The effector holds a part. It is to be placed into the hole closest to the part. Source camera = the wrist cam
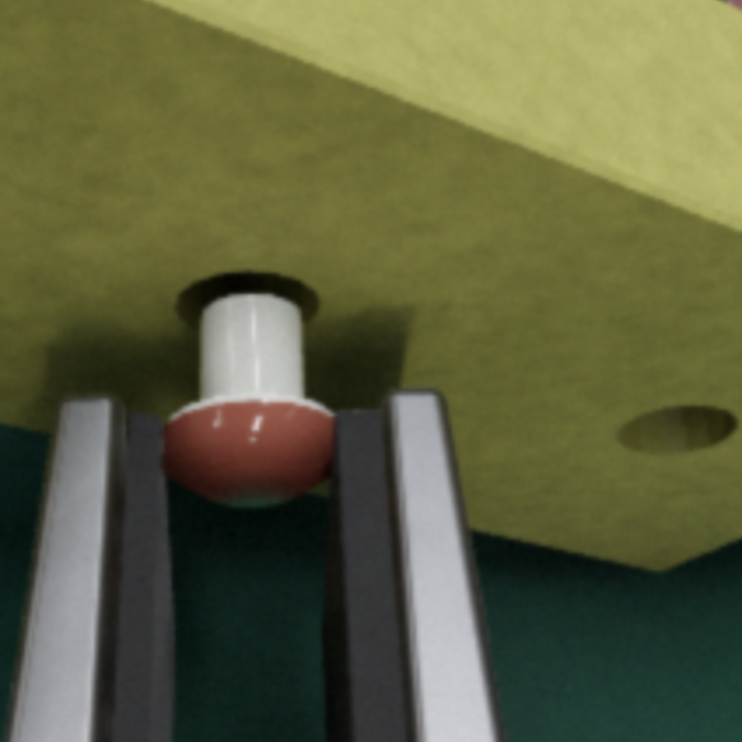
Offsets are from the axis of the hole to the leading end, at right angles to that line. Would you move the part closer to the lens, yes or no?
No

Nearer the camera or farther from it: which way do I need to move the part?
Farther from it.
